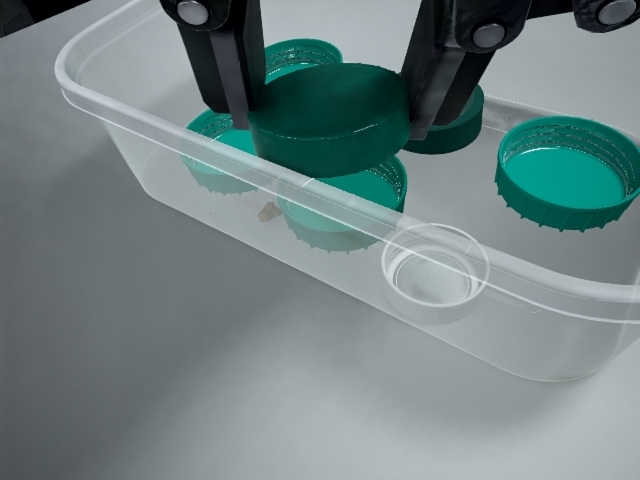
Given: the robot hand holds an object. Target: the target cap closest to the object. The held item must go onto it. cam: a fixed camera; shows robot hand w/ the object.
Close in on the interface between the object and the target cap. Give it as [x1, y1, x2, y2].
[190, 50, 470, 330]
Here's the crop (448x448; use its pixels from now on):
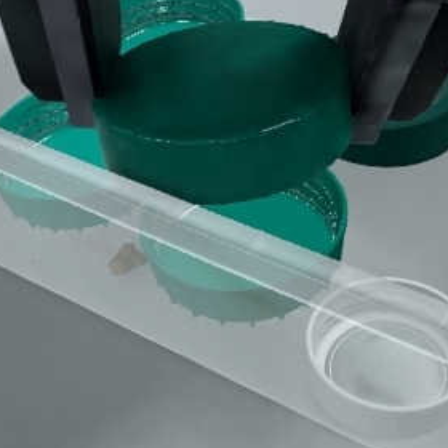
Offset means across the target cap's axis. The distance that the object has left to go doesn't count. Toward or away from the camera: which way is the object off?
Toward the camera
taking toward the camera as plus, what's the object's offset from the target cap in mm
+5.7 mm
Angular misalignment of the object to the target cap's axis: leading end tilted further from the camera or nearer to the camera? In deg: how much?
8 deg nearer
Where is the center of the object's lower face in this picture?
[225, 132]
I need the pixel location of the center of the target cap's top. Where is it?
[241, 210]
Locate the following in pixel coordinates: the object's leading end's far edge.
[219, 76]
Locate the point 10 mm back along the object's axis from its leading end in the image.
[218, 74]
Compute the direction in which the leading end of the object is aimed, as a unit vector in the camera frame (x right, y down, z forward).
[0.13, 0.73, 0.67]
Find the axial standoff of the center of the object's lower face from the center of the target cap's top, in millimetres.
23.4
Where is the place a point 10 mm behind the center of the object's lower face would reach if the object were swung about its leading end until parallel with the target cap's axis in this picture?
[219, 79]
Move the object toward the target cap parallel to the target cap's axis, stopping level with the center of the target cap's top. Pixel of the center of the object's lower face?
[238, 231]
